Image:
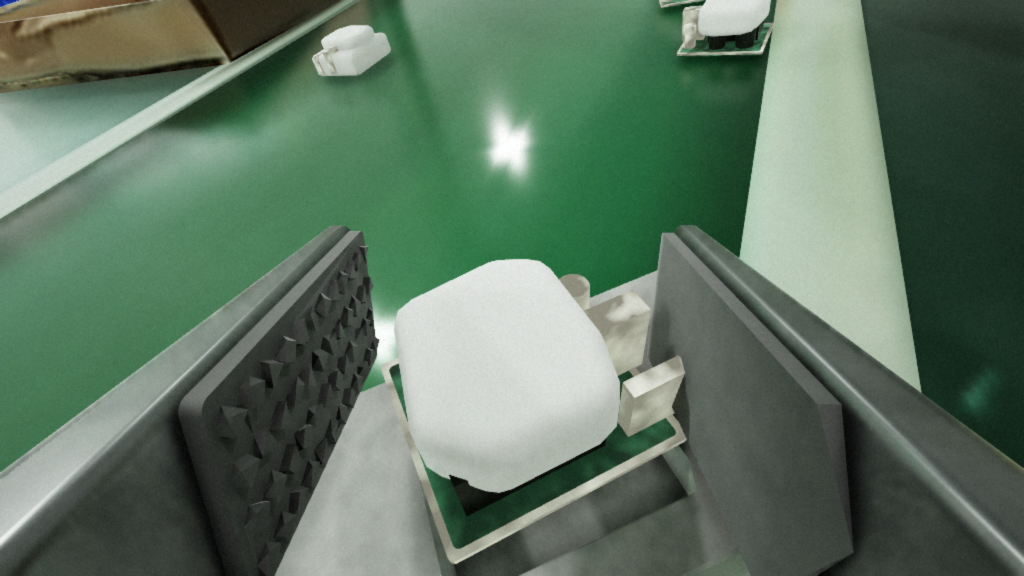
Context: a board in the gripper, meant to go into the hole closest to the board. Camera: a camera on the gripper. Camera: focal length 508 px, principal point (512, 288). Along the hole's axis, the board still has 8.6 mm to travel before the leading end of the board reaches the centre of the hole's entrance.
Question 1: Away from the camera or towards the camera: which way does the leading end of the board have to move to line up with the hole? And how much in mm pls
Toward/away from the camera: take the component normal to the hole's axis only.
2.9 mm towards

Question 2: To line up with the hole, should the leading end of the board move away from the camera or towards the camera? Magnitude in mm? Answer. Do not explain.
2.9 mm towards

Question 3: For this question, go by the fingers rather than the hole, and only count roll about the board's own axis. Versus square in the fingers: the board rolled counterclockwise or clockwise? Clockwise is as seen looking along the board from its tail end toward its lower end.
counterclockwise

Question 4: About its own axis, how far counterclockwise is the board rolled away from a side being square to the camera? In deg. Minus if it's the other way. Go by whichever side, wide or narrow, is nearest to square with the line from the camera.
20

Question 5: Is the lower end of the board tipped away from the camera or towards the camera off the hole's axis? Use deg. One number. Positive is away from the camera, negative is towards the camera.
5

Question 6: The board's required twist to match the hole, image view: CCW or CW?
CW

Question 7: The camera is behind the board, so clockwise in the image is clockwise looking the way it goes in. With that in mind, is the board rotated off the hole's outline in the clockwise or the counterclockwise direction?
It's rotated off in the counterclockwise direction.

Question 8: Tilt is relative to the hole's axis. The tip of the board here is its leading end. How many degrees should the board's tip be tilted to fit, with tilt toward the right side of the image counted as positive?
5°

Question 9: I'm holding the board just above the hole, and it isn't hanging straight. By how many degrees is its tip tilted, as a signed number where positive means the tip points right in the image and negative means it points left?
-5°
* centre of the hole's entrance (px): (535, 440)
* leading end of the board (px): (526, 401)
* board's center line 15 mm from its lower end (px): (519, 350)
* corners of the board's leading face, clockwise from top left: (382, 370), (576, 288), (695, 437), (452, 567)
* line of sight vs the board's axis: 31 deg
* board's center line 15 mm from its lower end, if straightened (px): (508, 347)
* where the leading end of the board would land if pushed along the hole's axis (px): (534, 426)
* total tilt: 7 deg
